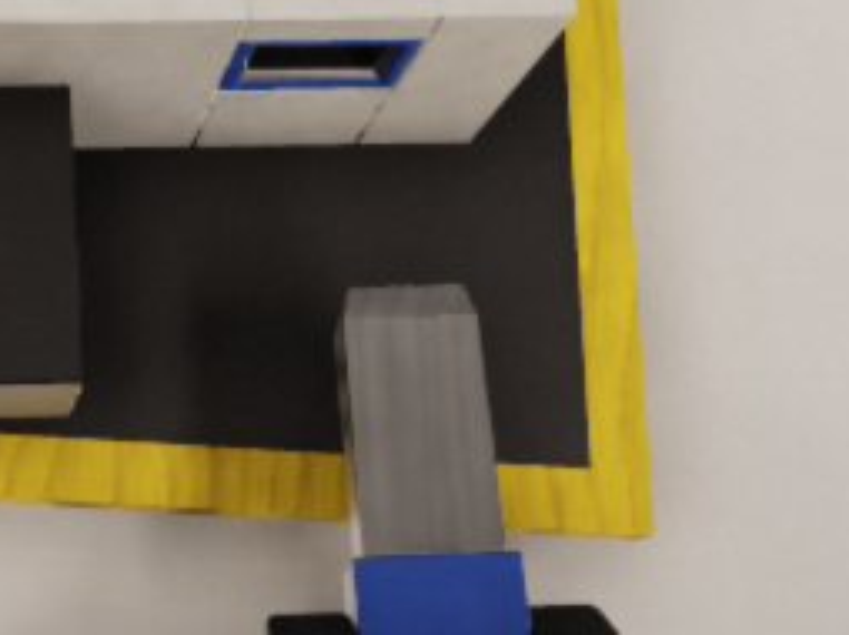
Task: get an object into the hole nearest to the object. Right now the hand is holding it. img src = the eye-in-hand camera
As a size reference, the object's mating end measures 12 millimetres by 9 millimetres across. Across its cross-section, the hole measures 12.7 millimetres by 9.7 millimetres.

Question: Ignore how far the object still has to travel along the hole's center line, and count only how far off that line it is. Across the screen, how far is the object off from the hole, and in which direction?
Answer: 5.1 mm to the right

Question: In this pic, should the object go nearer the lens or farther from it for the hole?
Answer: Nearer
